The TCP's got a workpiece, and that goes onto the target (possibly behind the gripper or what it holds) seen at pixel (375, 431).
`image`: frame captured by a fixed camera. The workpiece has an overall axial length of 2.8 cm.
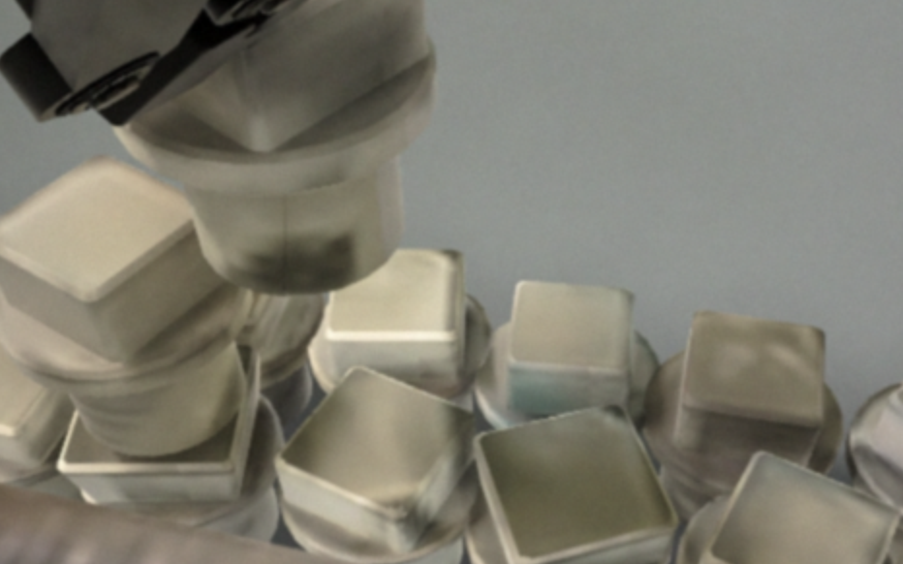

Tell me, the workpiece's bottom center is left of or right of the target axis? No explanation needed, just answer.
Left
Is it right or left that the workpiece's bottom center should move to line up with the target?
Right
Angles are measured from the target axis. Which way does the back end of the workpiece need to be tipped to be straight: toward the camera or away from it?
The back end needs to be tipped away from the camera.
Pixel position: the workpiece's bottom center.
(304,233)
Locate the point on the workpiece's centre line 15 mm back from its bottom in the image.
(279,100)
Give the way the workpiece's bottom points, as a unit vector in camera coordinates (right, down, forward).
[-0.05, 0.62, 0.78]
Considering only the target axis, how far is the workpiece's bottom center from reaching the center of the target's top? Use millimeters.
31.9 mm
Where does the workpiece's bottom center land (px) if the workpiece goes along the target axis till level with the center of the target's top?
(344,439)
